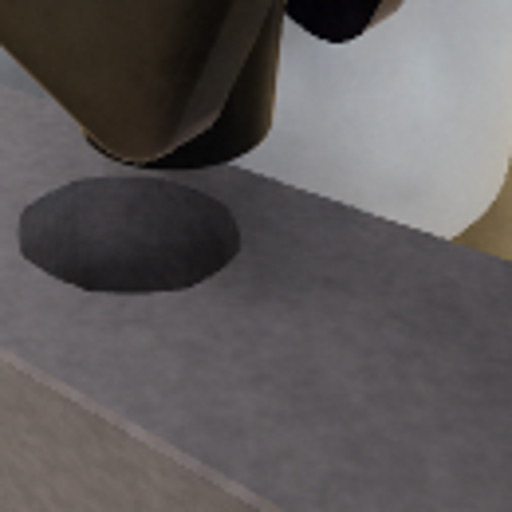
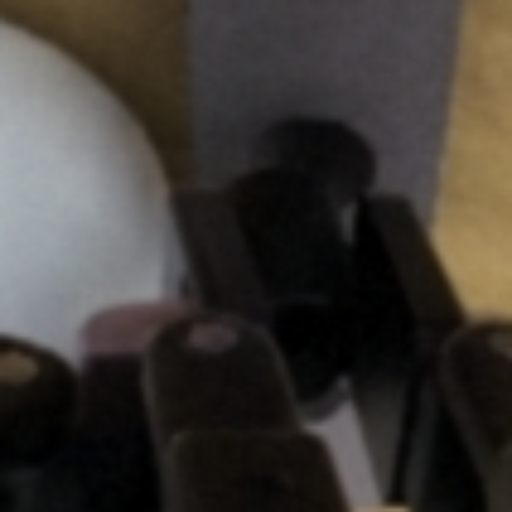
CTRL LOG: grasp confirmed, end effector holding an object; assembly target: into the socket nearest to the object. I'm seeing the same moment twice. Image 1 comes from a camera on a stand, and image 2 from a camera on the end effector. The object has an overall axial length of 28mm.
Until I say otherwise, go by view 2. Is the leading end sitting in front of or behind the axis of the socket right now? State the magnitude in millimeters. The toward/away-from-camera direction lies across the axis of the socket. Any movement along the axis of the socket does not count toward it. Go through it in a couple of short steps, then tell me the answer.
View 2: leading end at (275, 208), socket at (308, 168)
View 1: leading end at (174, 119), socket at (127, 228)
Let g be the gap along the axis, d the offset away from view 2's camera, and s the offset to the right in view 2
s ≈ -4.1 mm
In view 2 it looks 5.1 mm out along the axis: 0.7 g + 0.71 d + 0.01 s = 5.1
In view 1 it looks 3.6 mm across the axis (right is positive): -0.8 d - 0.6 s = 3.6
Solving: g = 8.8 mm, d = -1.4 mm
Answer: in front, 1.4 mm
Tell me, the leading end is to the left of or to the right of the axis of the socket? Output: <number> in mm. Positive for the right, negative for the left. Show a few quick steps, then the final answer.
Leading end at (275, 208), socket at (308, 168)
Gap along the axis ≈ 8.8 mm
Pushed straight in, it lands at (277, 159)
Its miss has a component of 31.3 px to the left
Scale that way ≈ 7.57 px/mm
Offset = 31.3 / 7.57 = 4.1 mm
Answer: -4.1
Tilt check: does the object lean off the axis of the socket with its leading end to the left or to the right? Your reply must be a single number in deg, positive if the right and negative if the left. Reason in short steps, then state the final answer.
Leading end at (275, 208)
20 mm back along its center line: (290, 330)
If it were straight, that would be at (270, 331)
The difference has a component of 20.4 px to the right
At about 8.45 px/mm, that's 20.4 / 8.45 = 2.4 mm
Its tail end leans asin(2.4 / 20) = 7° that way, so its leading end points to the left
Answer: -7
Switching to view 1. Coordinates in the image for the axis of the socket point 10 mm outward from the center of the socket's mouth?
(130, 118)
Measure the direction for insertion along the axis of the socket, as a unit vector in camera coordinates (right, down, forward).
[0.00, 0.92, 0.38]
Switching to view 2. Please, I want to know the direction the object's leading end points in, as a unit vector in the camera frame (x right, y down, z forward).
[0.03, -0.77, 0.64]
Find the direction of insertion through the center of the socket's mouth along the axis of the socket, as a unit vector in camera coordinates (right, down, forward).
[0.15, -0.77, 0.61]
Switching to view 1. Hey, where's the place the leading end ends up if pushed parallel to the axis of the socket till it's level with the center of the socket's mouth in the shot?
(171, 214)
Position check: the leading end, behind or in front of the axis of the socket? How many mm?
behind, 2.5 mm
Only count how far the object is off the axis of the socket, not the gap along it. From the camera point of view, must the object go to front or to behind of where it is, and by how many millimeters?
To front, 2.5 mm
